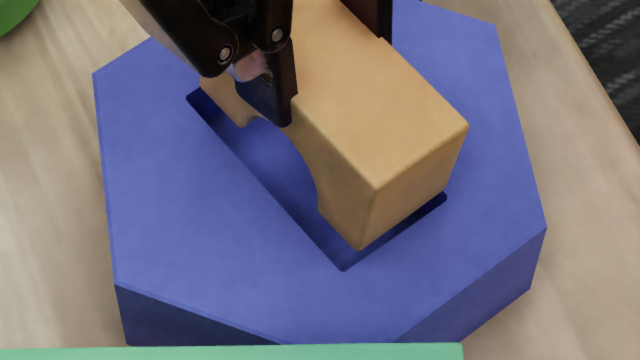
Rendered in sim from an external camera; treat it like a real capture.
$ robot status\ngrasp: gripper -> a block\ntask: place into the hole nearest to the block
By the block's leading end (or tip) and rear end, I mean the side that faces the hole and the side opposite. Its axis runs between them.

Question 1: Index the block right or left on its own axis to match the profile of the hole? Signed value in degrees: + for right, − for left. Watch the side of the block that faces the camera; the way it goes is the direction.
-3

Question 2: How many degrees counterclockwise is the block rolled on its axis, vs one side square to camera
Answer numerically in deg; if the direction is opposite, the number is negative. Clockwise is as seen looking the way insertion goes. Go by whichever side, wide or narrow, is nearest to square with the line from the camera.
-36

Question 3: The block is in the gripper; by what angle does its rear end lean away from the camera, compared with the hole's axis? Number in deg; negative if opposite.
0

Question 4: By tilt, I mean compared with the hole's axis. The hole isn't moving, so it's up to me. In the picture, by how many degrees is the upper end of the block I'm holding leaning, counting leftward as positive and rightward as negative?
-7°

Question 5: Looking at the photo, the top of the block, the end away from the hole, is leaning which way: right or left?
right

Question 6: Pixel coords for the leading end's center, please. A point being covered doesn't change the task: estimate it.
[320, 137]

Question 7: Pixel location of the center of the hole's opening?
[313, 147]

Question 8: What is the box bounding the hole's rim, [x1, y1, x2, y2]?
[182, 30, 449, 274]

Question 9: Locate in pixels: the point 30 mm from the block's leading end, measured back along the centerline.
[333, 86]

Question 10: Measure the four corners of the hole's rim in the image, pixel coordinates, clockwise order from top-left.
[182, 97], [286, 30], [449, 198], [343, 274]

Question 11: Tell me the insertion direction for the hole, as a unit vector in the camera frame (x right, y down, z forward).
[-0.01, 0.51, 0.86]

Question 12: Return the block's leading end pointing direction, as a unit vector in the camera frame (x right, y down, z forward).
[-0.13, 0.49, 0.86]

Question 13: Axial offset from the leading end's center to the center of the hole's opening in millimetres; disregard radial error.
6.1 mm

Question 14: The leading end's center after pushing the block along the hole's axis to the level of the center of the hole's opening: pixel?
[320, 147]

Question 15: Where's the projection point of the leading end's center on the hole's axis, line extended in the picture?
[314, 137]

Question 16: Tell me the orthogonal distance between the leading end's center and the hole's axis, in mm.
2.1 mm
